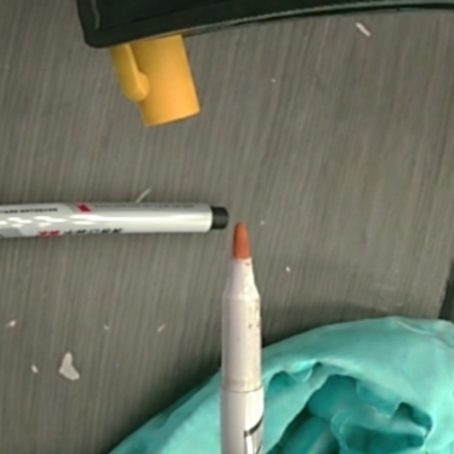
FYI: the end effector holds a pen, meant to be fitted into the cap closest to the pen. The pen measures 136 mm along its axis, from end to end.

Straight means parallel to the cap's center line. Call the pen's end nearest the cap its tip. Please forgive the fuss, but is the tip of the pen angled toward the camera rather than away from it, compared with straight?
No

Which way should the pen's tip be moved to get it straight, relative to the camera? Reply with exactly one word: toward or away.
toward

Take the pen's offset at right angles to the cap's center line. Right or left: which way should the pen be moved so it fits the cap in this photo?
left

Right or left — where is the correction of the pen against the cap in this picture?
Left

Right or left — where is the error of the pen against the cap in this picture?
Right

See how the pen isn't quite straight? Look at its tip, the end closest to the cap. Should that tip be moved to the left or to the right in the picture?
Left

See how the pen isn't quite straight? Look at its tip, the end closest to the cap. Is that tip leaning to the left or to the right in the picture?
Right

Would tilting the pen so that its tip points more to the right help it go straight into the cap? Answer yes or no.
no
